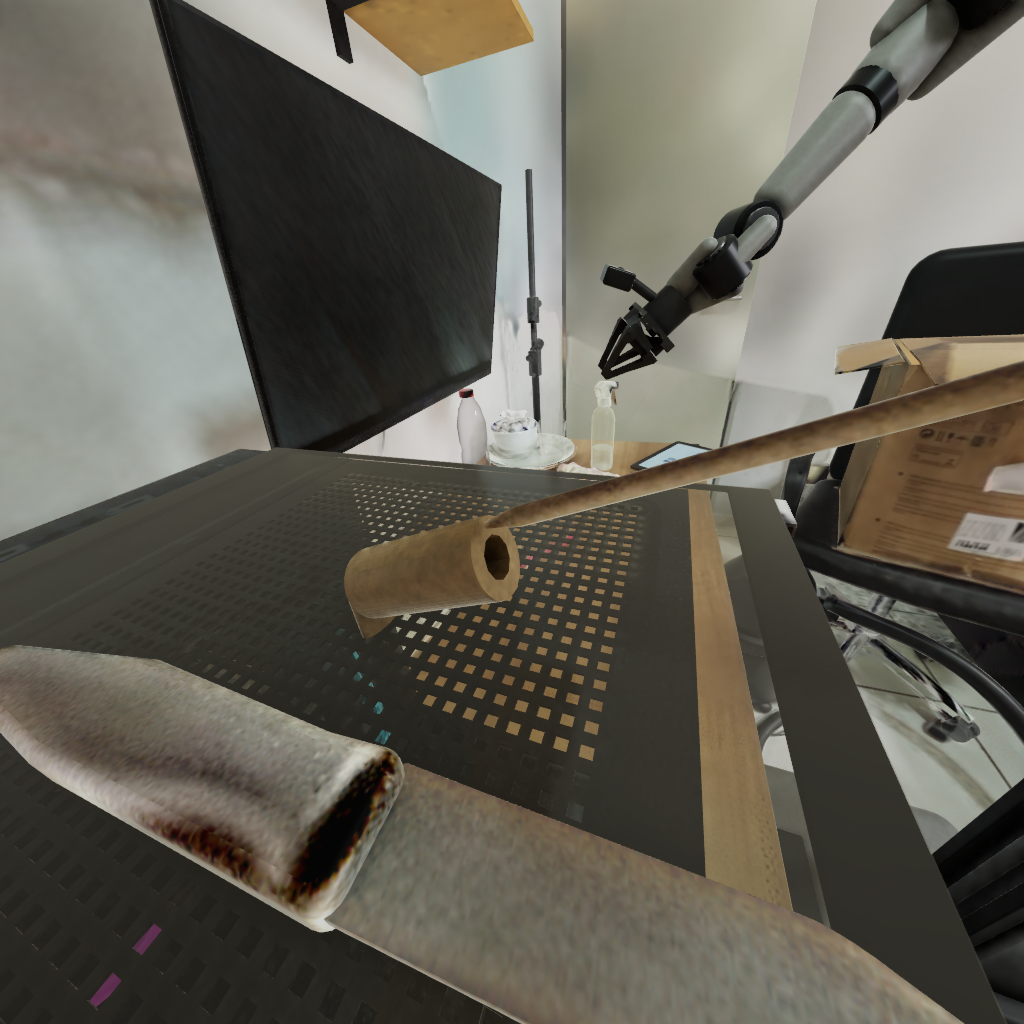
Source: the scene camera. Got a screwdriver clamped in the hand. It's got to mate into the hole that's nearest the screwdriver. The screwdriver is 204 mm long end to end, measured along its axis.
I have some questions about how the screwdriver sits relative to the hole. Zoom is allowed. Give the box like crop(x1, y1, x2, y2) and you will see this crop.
crop(400, 450, 600, 650)
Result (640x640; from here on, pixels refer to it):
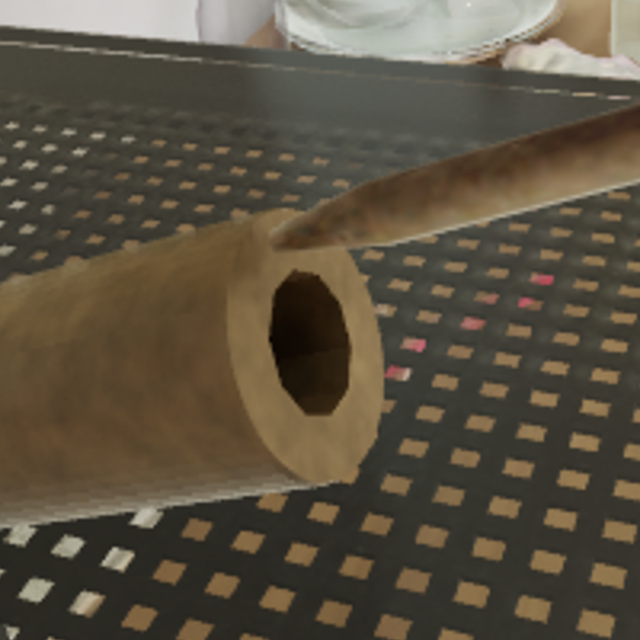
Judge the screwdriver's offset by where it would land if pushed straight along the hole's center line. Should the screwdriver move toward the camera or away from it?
away
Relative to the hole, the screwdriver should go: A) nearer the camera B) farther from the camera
B
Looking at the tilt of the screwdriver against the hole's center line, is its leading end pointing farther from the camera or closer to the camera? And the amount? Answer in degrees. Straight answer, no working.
farther, 1 deg
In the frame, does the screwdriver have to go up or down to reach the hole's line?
It has to go down in the frame.
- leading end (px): (275, 240)
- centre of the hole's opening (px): (312, 342)
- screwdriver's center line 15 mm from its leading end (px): (480, 186)
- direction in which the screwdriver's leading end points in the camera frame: [-0.84, 0.23, 0.50]
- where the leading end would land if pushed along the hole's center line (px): (255, 245)
